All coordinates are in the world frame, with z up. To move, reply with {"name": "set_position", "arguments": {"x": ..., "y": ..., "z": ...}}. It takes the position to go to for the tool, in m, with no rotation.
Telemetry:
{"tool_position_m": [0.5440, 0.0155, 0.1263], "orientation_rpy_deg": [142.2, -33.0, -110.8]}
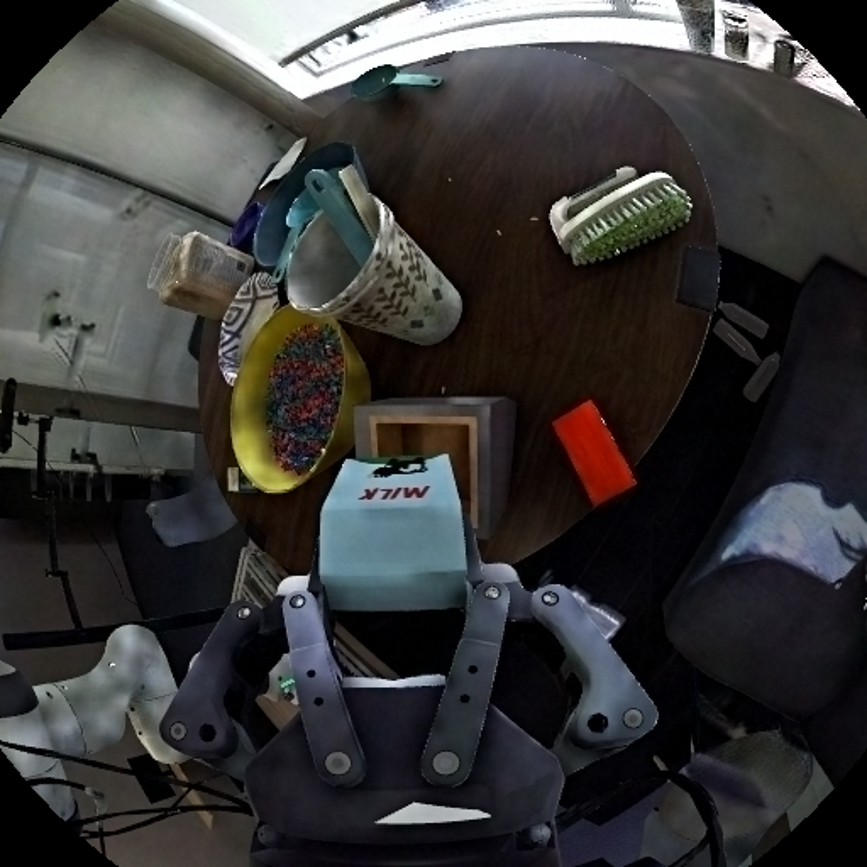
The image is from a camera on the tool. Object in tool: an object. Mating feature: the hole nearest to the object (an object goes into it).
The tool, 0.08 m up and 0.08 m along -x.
{"name": "set_position", "arguments": {"x": 0.4640, "y": 0.0155, "z": 0.2063}}
